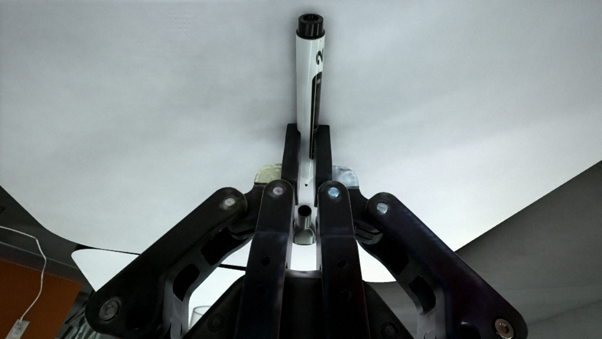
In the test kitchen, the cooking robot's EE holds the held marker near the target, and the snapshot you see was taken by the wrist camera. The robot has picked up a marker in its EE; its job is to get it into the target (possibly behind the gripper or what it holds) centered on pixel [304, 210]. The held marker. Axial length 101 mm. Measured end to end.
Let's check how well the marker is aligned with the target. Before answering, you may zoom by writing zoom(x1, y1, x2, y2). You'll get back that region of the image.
zoom(260, 140, 360, 240)
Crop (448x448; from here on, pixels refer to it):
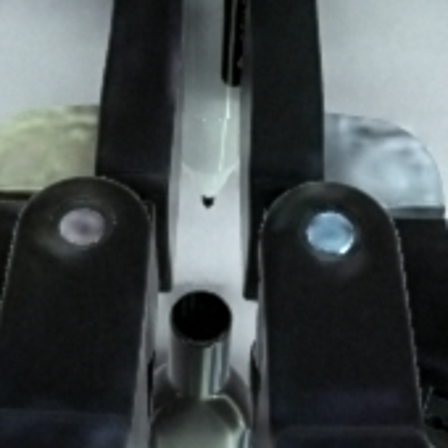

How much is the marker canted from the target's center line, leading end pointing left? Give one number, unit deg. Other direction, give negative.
-1

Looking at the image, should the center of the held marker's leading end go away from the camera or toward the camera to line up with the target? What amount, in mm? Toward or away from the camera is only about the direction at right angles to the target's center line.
Toward, 1.9 mm

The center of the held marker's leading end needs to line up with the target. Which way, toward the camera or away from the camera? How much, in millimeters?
Toward, 1.9 mm
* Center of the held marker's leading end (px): x=207, y=210
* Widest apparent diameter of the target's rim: 55 px
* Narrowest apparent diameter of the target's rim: 47 px
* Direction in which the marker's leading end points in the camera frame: [0.00, 0.64, 0.77]

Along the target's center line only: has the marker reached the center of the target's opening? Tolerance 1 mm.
No
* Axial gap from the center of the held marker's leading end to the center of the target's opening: 25.2 mm
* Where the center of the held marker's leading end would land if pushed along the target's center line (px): x=203, y=305
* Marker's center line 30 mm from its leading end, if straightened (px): x=214, y=64
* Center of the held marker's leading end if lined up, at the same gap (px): x=205, y=220
